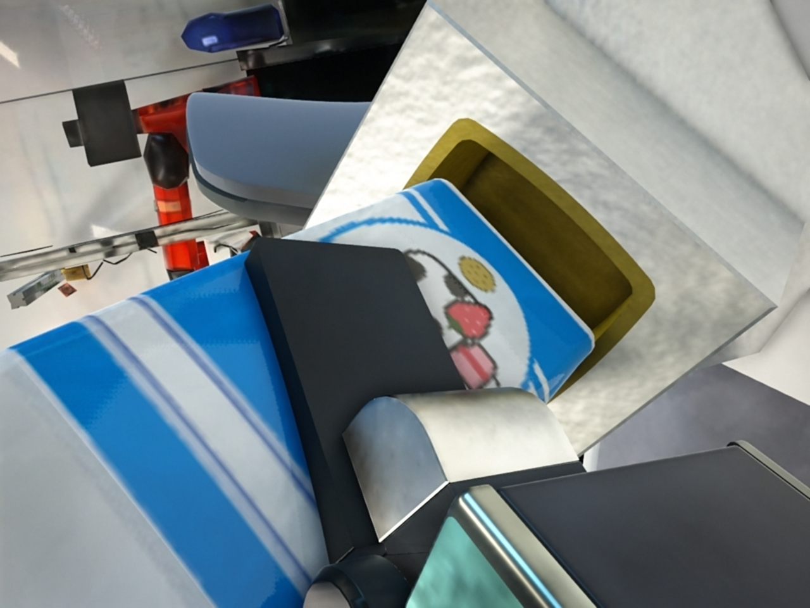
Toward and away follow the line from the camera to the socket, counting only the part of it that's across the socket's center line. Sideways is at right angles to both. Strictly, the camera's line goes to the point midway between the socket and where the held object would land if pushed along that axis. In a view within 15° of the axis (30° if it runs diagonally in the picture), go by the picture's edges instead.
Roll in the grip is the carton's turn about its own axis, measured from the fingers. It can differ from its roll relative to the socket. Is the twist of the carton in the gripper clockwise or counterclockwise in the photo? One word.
clockwise
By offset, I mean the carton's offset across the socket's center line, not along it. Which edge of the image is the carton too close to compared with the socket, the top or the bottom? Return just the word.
bottom
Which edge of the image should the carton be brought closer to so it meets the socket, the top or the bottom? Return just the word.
top
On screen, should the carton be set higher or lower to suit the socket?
higher
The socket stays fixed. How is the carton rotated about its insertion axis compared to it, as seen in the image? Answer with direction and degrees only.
clockwise 2 degrees
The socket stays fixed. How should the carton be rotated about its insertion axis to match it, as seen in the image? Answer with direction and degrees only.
counterclockwise 2 degrees
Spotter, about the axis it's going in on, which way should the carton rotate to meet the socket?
Counterclockwise
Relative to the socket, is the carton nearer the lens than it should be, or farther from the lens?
Farther
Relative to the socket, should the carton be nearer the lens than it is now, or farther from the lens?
Nearer
